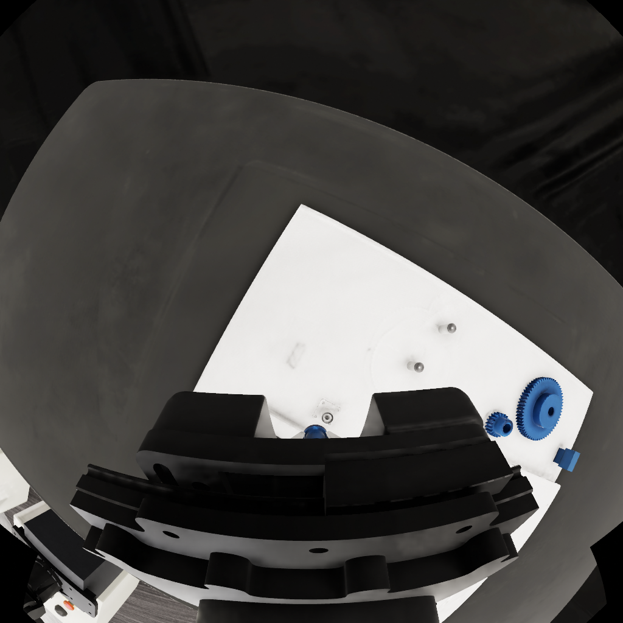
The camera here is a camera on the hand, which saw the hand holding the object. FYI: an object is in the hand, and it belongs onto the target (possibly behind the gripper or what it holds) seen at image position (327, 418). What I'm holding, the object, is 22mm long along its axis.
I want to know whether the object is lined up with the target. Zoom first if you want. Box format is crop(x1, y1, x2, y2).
crop(270, 370, 370, 470)
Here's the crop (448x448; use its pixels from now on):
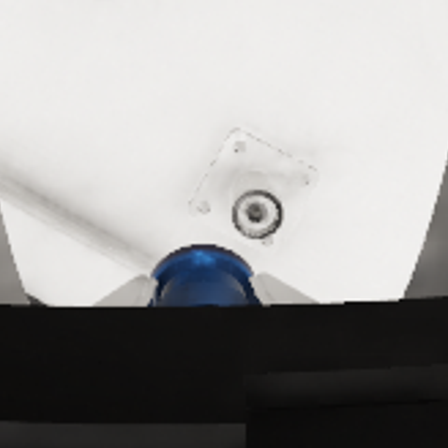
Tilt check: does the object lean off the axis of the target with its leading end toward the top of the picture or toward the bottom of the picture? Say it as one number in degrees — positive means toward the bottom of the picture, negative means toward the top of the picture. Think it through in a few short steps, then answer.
Leading end at (202, 287)
10 mm back along its center line: (203, 328)
If it were straight, that would be at (202, 311)
The difference has a component of 17.7 px toward the bottom of the picture
At about 7.28 px/mm, that's 17.7 / 7.28 = 2.4 mm
Its rear end leans asin(2.4 / 10) = 14° that way, so its leading end points toward the top of the picture
Final answer: -14
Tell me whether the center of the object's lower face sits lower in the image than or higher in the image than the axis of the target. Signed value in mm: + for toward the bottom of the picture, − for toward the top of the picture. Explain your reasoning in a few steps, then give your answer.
Leading end at (202, 287), target at (257, 215)
Gap along the axis ≈ 36.8 mm
Pushed straight on, it lands at (201, 218)
Its miss has a component of 2.8 px toward the bottom of the picture
Scale that way ≈ 5.89 px/mm
Offset = 2.8 / 5.89 = 0.5 mm
Final answer: 0.5
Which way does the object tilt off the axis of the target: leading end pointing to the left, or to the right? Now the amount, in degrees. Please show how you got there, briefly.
Leading end at (202, 287)
10 mm back along its center line: (203, 328)
If it were straight, that would be at (202, 311)
The difference has a component of 0.9 px to the right
At about 8.03 px/mm, that's 0.9 / 8.03 = 0.1 mm
Its rear end leans asin(0.1 / 10) = 1° that way, so its leading end points to the left
Final answer: 1° left
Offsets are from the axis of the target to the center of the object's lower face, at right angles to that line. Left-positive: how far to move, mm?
-8.9 mm
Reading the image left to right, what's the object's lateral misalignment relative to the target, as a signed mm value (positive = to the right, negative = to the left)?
-8.9 mm
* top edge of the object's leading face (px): (202, 241)
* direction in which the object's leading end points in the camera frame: [0.00, -0.13, 0.99]
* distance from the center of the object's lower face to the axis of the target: 8.9 mm
